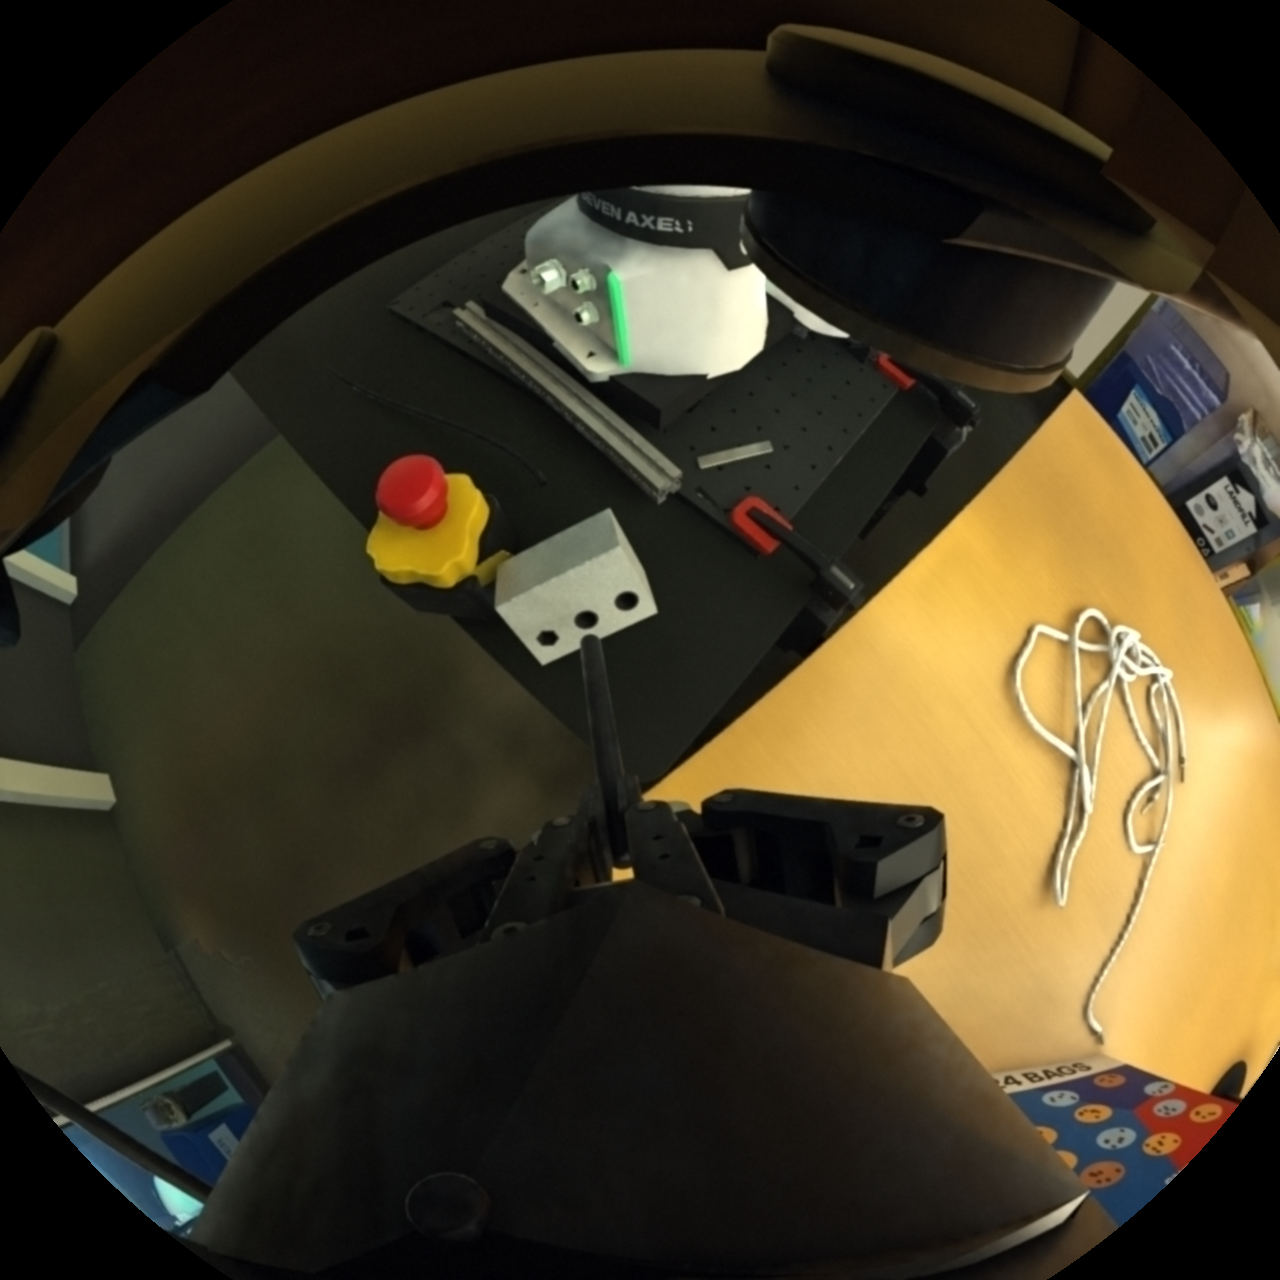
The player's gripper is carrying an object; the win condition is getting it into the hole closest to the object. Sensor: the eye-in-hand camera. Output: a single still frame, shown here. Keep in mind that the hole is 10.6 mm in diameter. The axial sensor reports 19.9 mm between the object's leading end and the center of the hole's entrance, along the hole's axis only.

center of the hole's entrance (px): (586, 620)
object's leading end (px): (589, 639)
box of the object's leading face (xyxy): [580, 632, 599, 647]
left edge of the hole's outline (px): (576, 621)
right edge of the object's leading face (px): (599, 638)
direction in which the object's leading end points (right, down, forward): [-0.16, -0.57, 0.81]
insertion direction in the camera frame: [-0.18, -0.66, 0.73]
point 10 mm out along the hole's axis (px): (588, 632)
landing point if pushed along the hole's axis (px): (585, 614)
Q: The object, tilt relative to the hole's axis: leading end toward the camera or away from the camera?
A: away
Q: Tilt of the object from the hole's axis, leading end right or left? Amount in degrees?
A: right, 1°
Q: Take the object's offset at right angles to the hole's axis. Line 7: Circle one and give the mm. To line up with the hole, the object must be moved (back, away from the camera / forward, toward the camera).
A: Back, away from the camera, 3.8 mm
